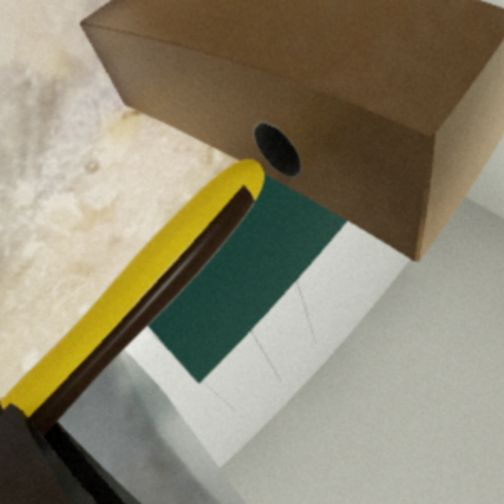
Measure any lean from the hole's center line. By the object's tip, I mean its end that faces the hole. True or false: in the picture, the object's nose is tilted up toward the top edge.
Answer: True
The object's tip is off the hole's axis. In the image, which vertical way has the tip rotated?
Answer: Up
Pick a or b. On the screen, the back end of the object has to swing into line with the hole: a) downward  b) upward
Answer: b
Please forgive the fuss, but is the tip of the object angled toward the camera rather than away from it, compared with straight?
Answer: Yes
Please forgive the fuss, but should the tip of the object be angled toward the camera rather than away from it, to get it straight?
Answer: No
